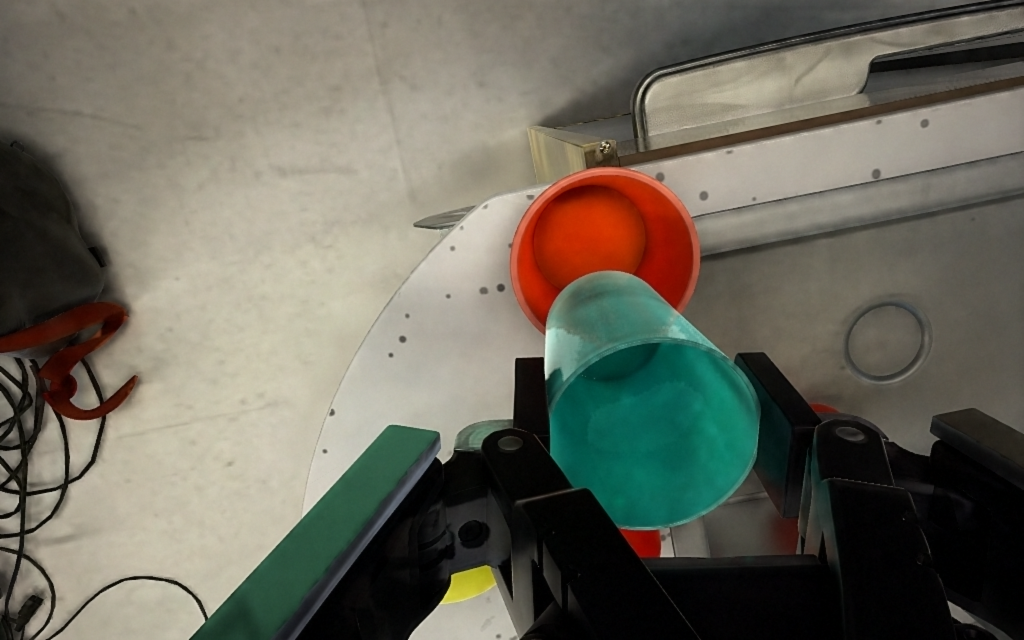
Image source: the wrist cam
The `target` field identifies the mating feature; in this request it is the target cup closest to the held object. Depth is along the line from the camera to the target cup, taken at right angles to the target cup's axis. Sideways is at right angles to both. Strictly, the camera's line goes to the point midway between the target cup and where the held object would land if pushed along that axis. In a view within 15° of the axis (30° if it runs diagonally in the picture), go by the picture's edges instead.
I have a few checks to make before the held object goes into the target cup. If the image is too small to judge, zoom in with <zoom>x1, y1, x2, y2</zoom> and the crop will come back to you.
<zoom>290, 150, 730, 590</zoom>
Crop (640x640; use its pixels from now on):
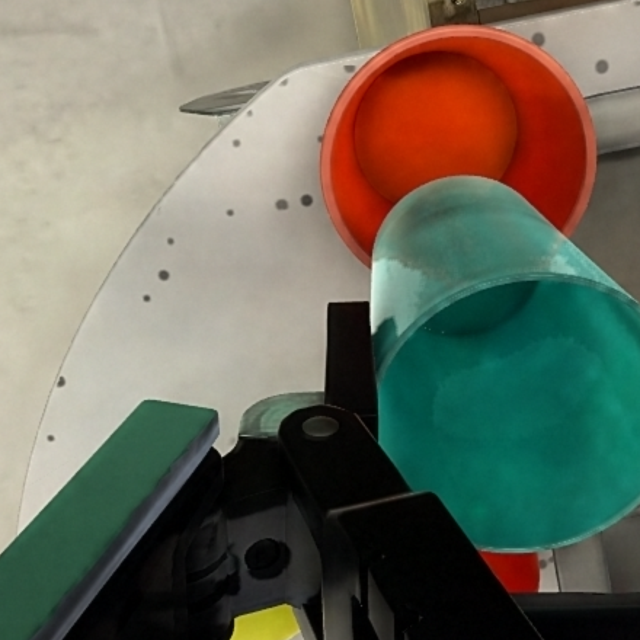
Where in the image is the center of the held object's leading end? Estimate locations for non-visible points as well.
(458, 257)
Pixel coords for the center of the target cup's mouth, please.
(458, 166)
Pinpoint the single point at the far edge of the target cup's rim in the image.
(519, 271)
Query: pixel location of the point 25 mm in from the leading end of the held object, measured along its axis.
(479, 306)
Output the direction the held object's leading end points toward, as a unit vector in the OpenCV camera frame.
[-0.03, -0.37, 0.93]
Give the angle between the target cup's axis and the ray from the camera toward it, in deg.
15
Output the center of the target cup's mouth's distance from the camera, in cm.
21.3 cm
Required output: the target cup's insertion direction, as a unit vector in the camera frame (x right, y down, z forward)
[-0.02, -0.29, 0.96]
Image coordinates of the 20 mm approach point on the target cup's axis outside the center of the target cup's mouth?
(474, 189)
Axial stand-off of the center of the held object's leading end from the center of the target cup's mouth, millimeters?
Unclear when looking along the axis: about 0 to 18 mm. A look from the side would settle it.
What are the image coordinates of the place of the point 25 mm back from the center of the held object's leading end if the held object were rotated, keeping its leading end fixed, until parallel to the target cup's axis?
(478, 296)
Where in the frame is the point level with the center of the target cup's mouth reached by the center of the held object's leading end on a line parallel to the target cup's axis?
(455, 251)
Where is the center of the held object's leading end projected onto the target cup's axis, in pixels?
(462, 171)
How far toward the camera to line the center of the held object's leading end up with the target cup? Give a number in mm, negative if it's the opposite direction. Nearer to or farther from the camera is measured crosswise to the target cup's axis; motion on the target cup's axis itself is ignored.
16
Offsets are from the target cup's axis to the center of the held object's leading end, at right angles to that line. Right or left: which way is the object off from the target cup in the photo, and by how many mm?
Left, 10 mm
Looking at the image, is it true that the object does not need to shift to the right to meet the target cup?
No
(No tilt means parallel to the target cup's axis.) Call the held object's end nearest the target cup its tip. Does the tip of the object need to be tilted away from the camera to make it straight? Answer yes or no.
yes
